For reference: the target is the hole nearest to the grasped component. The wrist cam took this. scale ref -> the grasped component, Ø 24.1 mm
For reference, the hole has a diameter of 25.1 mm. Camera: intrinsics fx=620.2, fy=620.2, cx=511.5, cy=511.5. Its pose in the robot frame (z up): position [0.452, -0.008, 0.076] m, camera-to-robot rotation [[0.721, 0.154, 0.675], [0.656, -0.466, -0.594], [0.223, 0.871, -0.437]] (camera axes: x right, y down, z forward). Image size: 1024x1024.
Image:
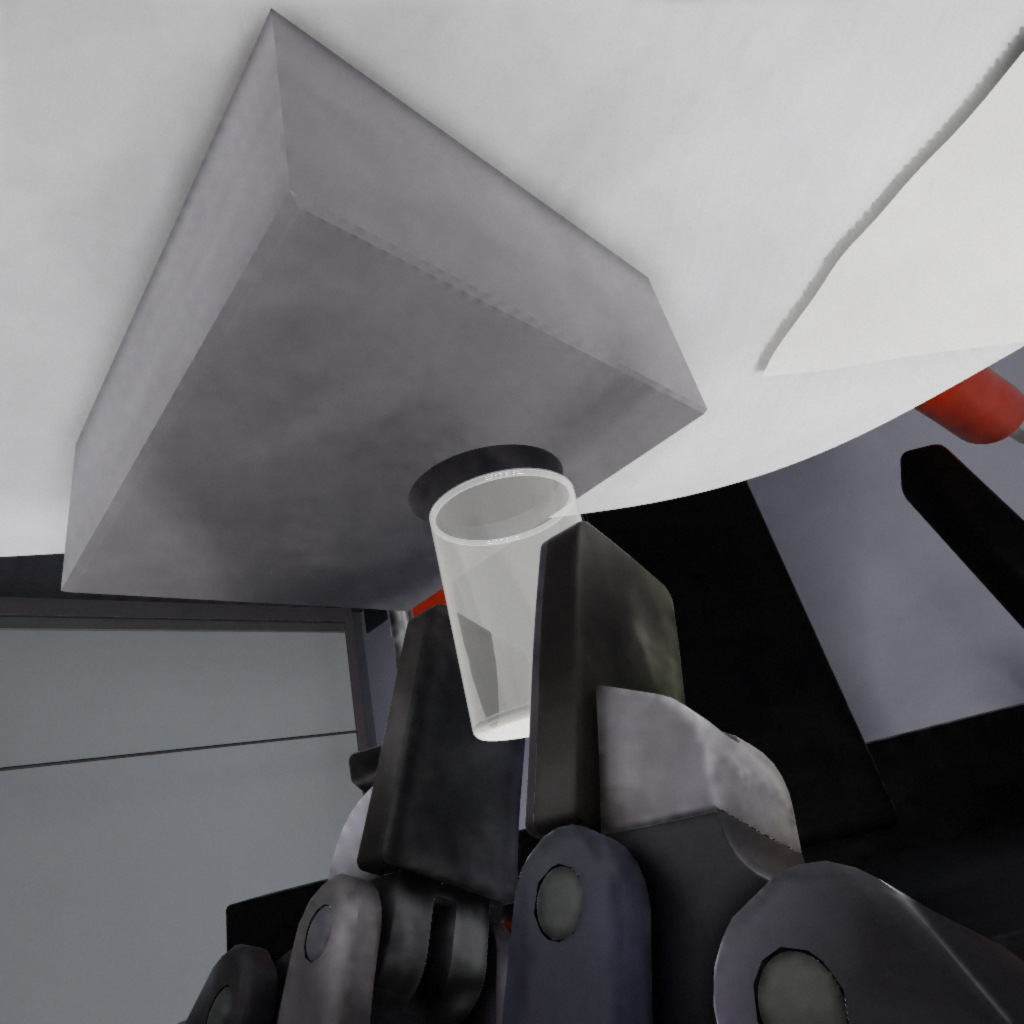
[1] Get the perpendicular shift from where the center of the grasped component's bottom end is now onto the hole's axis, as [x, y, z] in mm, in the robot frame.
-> [-3.7, 1.0, 0.0]
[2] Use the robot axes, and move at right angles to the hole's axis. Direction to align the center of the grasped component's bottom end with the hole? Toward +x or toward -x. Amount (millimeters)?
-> -x, 4 mm
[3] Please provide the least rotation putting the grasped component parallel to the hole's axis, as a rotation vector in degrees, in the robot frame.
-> [0, 1, 0]
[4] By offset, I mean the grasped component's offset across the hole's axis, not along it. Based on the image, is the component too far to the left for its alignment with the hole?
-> No
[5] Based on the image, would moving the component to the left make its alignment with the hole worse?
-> No
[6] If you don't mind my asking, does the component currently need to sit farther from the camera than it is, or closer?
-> closer
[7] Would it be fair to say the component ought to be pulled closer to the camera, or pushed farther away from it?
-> pulled
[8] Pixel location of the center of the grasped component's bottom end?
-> (502, 508)
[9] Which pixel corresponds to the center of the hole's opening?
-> (486, 489)
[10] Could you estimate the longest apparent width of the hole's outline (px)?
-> 157 px
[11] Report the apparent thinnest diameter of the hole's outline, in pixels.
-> 76 px
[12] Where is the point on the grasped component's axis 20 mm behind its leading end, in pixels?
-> (529, 624)
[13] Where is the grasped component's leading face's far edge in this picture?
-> (509, 537)
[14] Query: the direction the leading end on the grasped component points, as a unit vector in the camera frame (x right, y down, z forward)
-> [-0.21, -0.87, 0.45]
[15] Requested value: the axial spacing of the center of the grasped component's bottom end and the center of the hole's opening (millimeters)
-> 2 mm
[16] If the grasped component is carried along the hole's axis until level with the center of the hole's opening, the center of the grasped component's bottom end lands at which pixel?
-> (499, 496)
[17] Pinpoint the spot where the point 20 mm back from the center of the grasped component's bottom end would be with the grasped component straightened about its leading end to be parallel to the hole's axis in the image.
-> (531, 624)
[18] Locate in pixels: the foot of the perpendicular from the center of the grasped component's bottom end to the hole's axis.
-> (489, 501)
